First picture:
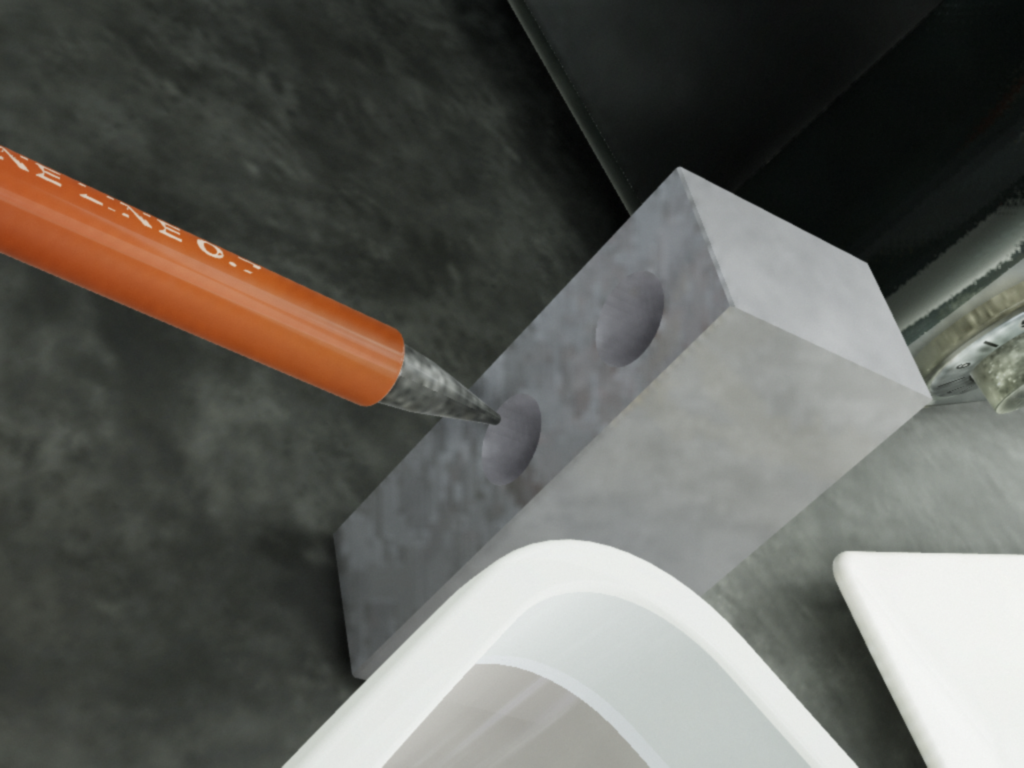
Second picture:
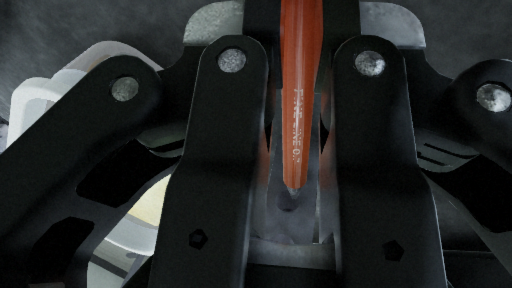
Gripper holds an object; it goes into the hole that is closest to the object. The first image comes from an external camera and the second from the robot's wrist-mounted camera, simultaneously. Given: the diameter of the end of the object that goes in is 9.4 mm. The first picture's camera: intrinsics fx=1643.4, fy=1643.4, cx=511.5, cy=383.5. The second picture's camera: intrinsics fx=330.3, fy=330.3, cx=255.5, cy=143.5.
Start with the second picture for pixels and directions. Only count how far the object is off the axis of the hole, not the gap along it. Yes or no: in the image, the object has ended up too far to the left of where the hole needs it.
No

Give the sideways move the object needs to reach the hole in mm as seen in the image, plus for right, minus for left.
-4 mm

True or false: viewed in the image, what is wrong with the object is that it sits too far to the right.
True

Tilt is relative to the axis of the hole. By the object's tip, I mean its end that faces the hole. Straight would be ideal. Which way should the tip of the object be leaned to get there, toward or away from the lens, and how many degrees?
Toward the lens, 3°

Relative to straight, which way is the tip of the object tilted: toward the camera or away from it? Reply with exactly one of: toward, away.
away
